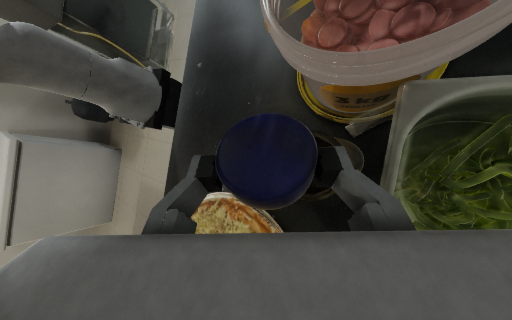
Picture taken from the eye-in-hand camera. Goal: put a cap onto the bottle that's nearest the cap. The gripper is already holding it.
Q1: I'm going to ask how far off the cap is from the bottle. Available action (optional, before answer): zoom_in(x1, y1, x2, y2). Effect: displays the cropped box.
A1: zoom_in(200, 110, 380, 290)
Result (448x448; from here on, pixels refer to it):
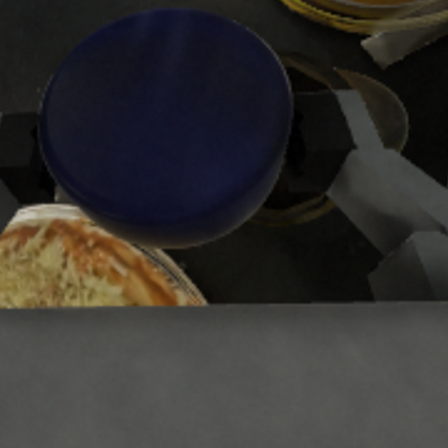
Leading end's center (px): [168, 138]
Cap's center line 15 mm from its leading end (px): [160, 107]
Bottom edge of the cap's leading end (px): [160, 250]
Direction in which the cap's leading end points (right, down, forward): [0.18, 0.50, 0.85]

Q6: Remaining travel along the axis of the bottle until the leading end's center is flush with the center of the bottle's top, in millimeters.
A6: Hard to tell from nearly end-on: probably 15 to 28 mm. A look from the side would help.
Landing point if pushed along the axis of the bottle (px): [197, 139]

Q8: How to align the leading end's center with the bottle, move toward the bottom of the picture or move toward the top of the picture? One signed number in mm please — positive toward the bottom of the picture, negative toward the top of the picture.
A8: -0.9

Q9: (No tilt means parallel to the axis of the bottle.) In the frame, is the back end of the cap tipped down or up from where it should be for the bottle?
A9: up

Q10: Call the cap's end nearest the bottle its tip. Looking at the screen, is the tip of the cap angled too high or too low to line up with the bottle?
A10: Too low
